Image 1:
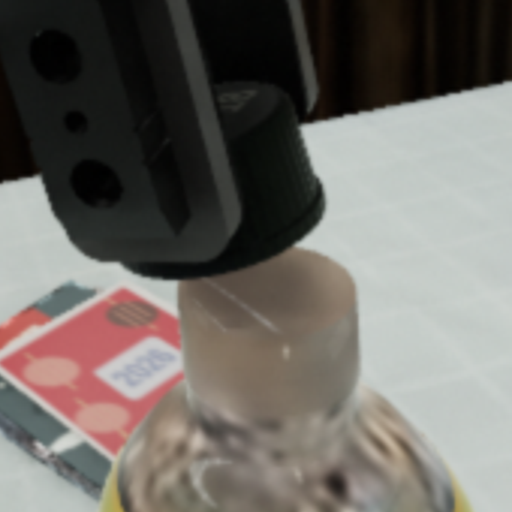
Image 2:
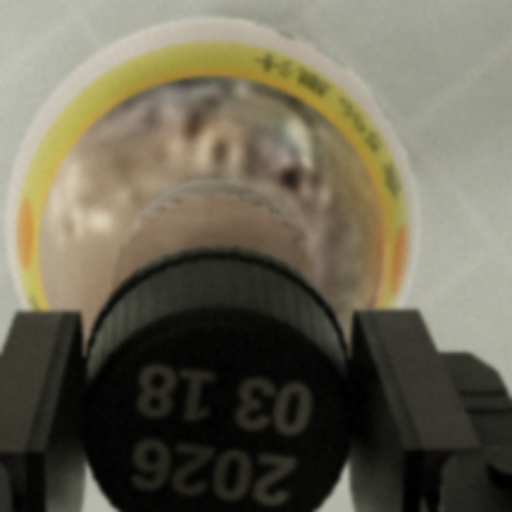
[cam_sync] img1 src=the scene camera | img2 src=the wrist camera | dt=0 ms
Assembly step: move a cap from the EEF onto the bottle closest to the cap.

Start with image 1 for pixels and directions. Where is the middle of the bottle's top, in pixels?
[264, 288]

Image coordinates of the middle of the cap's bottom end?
[216, 225]

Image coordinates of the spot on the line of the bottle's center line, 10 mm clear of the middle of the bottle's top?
[260, 228]

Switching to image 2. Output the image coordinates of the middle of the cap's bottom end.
[216, 368]

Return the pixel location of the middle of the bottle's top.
[213, 298]

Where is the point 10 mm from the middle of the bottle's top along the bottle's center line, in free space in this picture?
[214, 314]

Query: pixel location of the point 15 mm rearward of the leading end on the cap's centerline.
[218, 429]

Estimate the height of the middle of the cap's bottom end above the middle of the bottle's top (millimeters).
9.9 mm

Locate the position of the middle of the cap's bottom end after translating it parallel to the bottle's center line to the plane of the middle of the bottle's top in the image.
[215, 349]

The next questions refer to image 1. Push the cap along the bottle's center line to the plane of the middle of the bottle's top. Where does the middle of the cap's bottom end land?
[221, 282]

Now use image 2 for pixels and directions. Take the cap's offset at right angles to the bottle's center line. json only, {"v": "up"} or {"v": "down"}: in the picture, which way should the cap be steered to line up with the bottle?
{"v": "up"}

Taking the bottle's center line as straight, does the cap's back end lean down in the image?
Yes

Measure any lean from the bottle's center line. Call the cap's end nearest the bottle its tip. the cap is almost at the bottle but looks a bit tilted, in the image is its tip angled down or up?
its tip is angled up.
